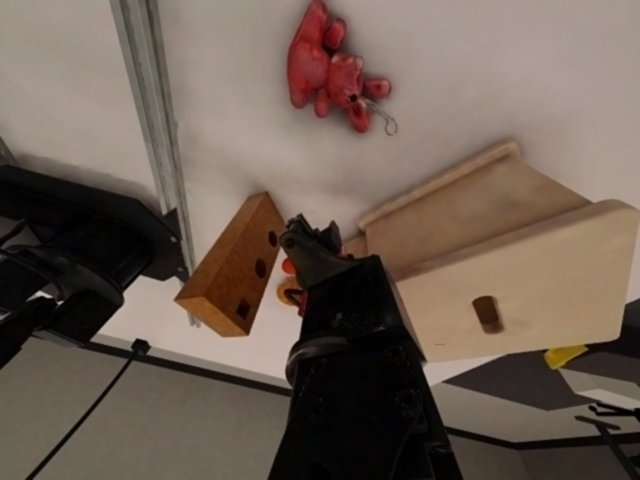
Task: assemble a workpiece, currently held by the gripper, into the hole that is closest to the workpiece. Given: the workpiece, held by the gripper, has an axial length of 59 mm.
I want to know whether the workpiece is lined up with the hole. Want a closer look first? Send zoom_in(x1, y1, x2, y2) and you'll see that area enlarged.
zoom_in(240, 230, 340, 330)
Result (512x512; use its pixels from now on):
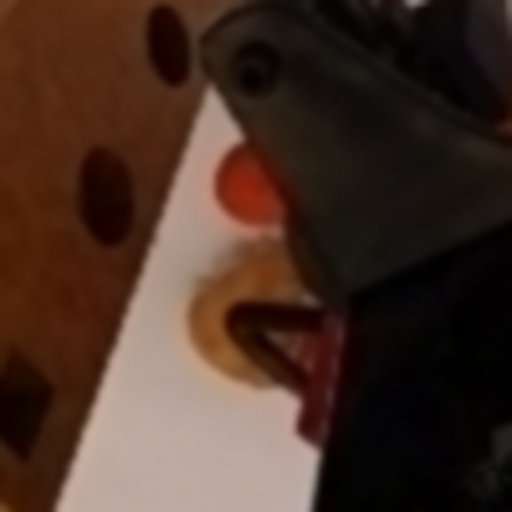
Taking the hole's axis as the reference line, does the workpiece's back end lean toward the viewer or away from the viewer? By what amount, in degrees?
0°
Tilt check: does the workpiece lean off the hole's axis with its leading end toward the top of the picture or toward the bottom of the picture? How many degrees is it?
Down, 9°
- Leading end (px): (219, 196)
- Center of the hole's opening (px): (106, 195)
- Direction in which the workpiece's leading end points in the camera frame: [-0.91, 0.33, 0.27]
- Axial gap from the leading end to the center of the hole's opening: 24.7 mm
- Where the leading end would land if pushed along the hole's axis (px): (102, 214)
